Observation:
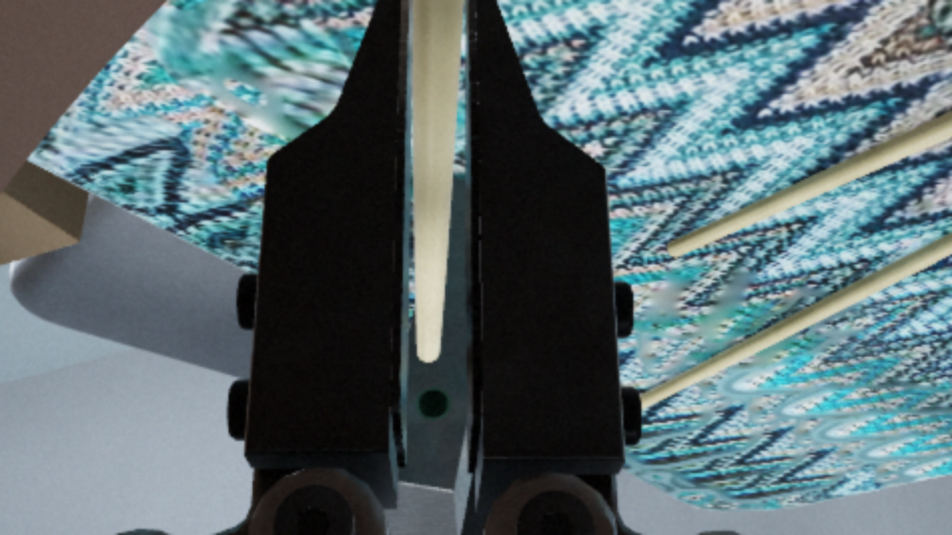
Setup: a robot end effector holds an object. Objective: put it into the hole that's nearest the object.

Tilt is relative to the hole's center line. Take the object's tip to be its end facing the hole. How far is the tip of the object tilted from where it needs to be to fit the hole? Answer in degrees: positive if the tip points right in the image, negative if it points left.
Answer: -2°
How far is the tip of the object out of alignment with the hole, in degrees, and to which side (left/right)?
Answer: 2 degrees, left
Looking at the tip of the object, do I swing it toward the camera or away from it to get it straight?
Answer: Toward
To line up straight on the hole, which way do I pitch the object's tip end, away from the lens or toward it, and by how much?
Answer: Toward the lens, 12°
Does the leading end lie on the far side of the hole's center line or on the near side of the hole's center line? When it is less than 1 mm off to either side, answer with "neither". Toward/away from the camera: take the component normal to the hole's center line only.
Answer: Far side
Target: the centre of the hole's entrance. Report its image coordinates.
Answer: [433, 403]
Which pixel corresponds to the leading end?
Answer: [428, 351]
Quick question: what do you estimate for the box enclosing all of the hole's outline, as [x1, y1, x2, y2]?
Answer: [418, 390, 447, 417]
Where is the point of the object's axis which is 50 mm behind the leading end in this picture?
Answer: [429, 297]
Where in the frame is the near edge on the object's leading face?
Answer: [429, 363]
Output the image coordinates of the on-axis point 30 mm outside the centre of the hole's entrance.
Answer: [428, 358]
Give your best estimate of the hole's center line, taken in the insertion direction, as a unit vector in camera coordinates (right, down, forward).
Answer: [-0.02, 0.51, 0.86]
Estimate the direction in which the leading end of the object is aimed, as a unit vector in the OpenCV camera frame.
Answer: [-0.07, 0.33, 0.94]
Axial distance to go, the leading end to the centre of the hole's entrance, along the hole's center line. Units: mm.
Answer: 30 mm
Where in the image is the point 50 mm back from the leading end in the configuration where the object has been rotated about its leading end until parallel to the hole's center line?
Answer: [418, 255]
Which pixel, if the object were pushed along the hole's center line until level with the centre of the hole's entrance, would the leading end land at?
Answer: [433, 396]
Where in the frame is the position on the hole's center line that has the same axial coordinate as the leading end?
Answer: [428, 359]
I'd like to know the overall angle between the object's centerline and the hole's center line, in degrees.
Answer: 12 degrees
